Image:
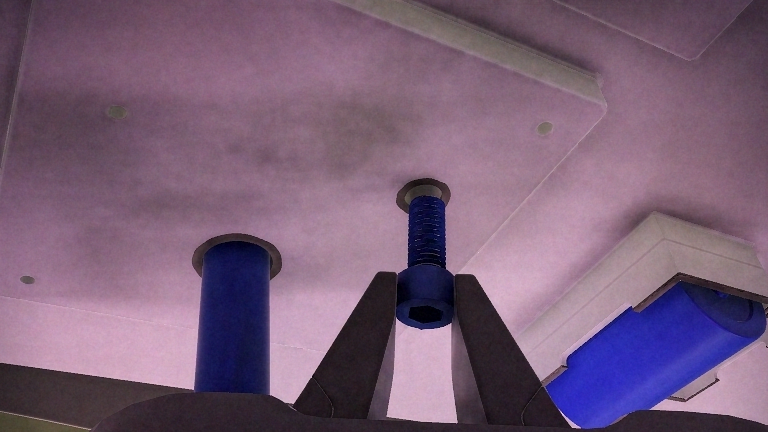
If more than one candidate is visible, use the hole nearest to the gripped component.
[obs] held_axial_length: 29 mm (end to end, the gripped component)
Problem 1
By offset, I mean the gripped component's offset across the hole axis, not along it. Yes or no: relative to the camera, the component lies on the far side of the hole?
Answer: No
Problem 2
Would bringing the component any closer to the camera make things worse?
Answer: Yes
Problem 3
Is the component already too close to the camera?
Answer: Yes
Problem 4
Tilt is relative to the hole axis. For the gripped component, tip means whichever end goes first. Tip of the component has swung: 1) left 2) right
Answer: 2
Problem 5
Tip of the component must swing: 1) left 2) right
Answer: 1
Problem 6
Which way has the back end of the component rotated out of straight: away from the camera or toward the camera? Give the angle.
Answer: Away from the camera, 2°
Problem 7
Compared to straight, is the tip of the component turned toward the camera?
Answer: Yes
